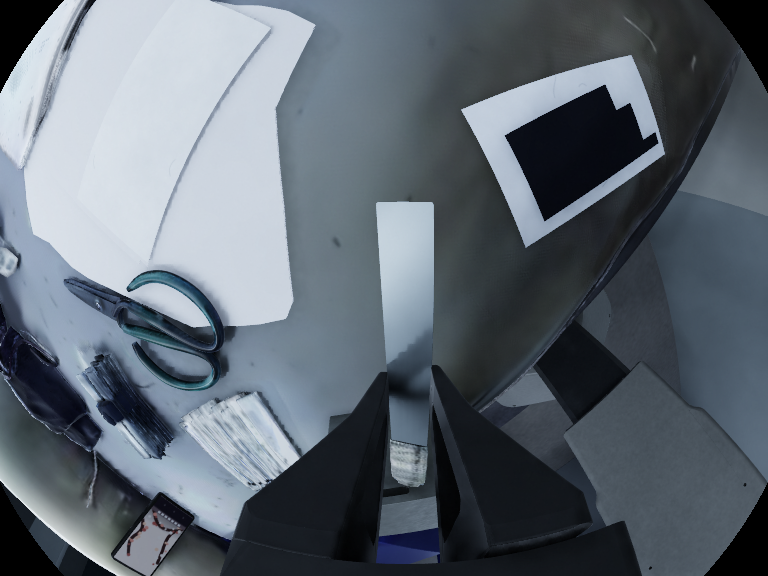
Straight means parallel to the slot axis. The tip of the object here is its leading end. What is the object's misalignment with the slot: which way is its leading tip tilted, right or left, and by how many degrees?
Left, 8.5 degrees
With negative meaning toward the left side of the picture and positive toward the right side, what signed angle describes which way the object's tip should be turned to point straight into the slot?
+8.5°
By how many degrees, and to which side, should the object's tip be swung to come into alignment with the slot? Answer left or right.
8.5 degrees, right
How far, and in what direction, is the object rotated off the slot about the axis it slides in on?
22.3 degrees clockwise
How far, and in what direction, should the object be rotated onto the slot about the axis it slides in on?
22.3 degrees counterclockwise
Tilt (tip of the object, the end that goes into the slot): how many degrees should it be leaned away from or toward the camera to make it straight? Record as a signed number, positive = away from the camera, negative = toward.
-3.3°
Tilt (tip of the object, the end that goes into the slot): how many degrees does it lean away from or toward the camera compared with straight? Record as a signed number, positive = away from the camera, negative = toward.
3.3°
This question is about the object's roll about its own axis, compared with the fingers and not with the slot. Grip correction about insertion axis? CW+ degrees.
-15.8°
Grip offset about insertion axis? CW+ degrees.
+15.8°
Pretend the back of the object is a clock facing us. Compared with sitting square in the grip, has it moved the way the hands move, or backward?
It has moved the way the hands move, 15.8°.
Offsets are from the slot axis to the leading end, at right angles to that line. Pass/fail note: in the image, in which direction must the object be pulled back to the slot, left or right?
Left
